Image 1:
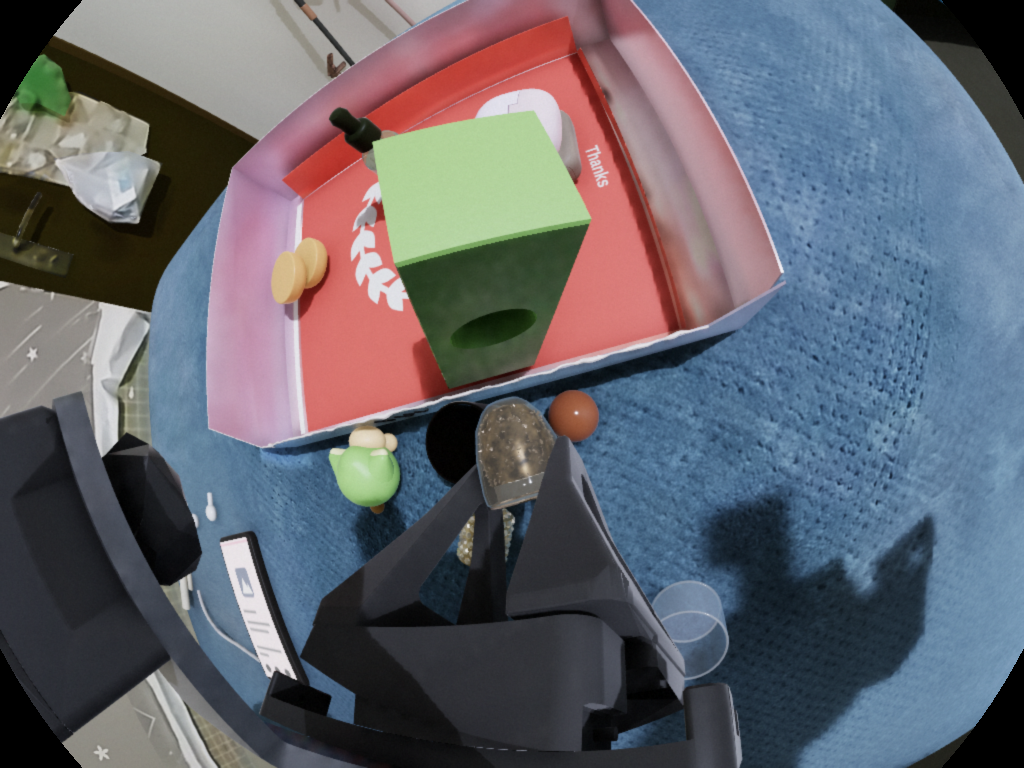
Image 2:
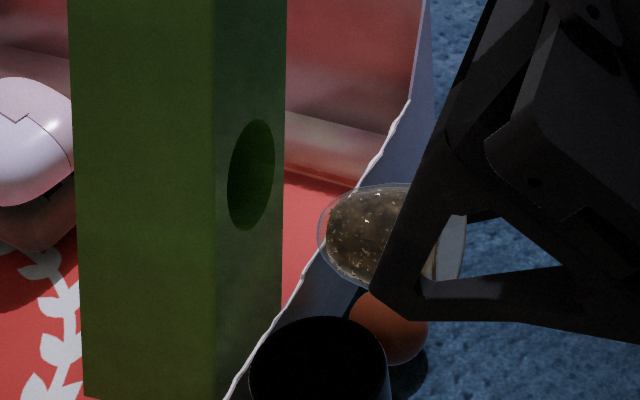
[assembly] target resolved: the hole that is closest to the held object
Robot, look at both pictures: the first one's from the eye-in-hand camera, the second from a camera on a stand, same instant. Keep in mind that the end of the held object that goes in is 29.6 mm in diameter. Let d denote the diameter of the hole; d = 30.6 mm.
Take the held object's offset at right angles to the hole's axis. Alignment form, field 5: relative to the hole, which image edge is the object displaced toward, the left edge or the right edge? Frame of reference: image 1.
Left edge

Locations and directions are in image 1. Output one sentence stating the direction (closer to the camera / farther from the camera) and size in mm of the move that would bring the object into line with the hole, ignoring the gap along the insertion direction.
Move it 10.3 mm closer to the camera.

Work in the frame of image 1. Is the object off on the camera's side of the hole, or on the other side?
the other side

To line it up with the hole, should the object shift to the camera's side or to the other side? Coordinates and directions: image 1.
the camera's side
